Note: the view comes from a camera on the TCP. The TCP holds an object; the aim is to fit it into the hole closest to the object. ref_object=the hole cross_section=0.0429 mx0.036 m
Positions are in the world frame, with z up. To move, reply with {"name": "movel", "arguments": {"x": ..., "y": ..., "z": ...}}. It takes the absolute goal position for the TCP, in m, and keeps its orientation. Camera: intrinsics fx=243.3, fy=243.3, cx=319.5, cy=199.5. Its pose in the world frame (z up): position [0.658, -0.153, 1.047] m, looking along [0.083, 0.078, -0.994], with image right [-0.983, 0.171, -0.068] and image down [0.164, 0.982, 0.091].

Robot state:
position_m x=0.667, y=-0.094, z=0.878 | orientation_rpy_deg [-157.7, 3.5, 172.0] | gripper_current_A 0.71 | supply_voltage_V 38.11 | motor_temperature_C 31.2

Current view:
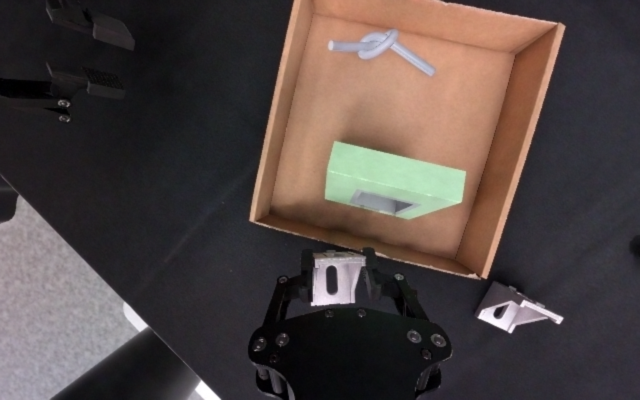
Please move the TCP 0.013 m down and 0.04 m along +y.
{"name": "movel", "arguments": {"x": 0.667, "y": -0.054, "z": 0.865}}
